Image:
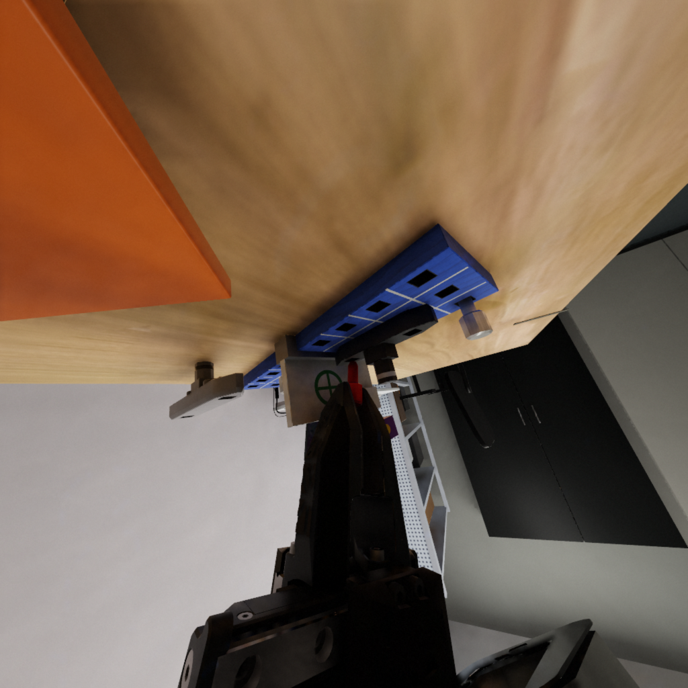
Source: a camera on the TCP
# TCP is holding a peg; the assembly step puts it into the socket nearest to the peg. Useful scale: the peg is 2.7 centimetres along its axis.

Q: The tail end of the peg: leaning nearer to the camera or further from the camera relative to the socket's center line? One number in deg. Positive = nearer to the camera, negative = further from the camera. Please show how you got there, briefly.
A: If it were straight, the peg would be seen about 77° from end-on
It's seen about 62° from end-on
Its tail end leans 77 - 62 = 15° nearer to the camera, so its leading end points further from the camera
So: 15

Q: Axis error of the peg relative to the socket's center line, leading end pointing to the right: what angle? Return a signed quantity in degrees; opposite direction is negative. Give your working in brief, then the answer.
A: Leading end at [353, 362]
20 mm back along its center line: [352, 392]
If it were straight, that would be at [360, 394]
The difference has a component of 6.9 px to the left
At about 1.69 px/mm, that's 6.9 / 1.69 = 4.1 mm
Its tail end leans asin(4.1 / 20) = 12° that way, so its leading end points to the right
So: 12

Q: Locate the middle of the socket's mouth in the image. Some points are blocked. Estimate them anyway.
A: [351, 360]

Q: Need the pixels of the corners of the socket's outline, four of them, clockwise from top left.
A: [343, 361], [351, 357], [360, 358], [352, 361]

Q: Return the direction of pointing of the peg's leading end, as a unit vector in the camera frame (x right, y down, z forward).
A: [0.03, -0.84, 0.54]

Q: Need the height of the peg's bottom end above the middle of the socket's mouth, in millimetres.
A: 1.6 mm

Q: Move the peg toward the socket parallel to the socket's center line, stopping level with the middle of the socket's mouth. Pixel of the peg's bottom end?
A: [352, 359]

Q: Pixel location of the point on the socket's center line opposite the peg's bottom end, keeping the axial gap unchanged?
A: [352, 362]

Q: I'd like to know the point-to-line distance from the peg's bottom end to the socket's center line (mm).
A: 0.6 mm
